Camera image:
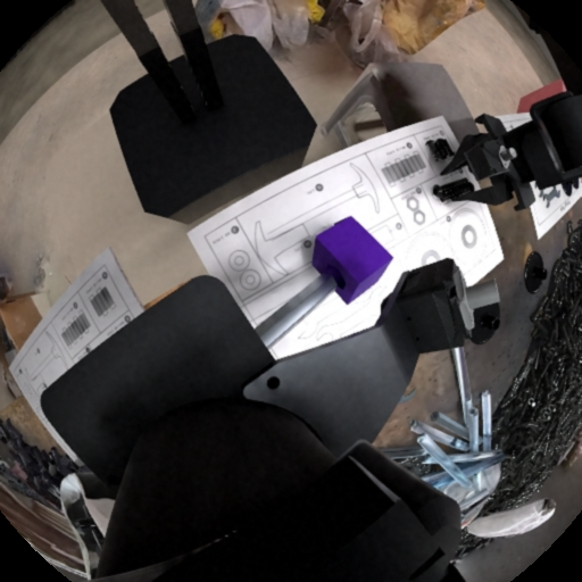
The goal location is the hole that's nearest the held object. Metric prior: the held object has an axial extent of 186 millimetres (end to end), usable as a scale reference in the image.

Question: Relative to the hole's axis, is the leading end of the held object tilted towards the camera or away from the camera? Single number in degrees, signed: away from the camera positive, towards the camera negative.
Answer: 15

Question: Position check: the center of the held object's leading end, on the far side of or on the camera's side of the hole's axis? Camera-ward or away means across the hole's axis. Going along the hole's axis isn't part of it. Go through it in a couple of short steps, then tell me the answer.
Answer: Leading end at (329, 282), hole at (335, 276)
Gap along the axis ≈ 4.6 mm
Pushed straight in, it lands at (333, 279)
Its miss has a component of 3.5 px away from the camera
Scale that way ≈ 0.5 px/mm
Offset = 3.5 / 0.5 = 7.0 mm
Answer: Far side

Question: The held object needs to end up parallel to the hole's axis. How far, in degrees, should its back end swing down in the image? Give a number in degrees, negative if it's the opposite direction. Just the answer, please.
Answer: -5

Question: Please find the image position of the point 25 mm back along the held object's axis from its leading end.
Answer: (309, 299)

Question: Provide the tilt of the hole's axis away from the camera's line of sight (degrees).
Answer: 65 degrees

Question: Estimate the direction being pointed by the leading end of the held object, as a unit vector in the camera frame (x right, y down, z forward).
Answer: [0.69, -0.54, 0.49]

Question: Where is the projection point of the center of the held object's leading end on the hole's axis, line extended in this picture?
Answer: (331, 279)

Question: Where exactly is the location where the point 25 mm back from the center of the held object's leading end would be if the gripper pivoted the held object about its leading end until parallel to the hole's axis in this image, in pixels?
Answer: (304, 298)
